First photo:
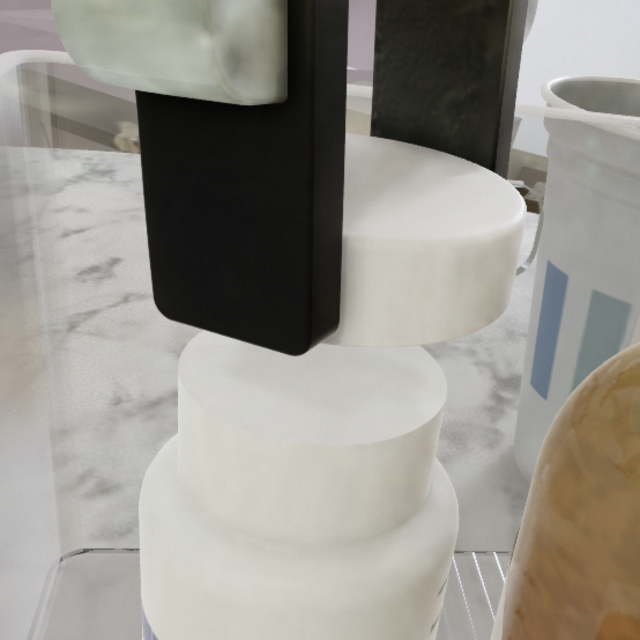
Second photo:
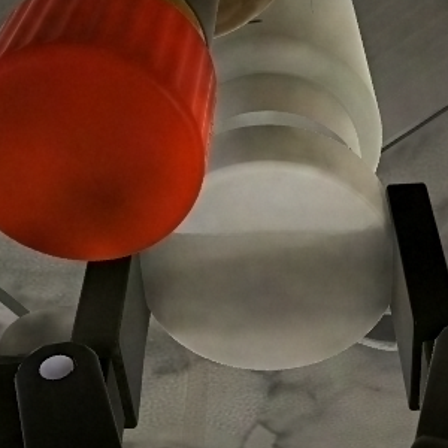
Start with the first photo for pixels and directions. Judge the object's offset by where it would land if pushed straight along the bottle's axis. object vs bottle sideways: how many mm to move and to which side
2.8 mm, left

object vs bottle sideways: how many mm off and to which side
2.8 mm, right

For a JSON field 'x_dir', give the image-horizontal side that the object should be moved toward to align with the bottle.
left

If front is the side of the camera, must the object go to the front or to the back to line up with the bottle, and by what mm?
To the back, 1.6 mm.

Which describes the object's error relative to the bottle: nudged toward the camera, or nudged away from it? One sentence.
It's nudged toward the camera.
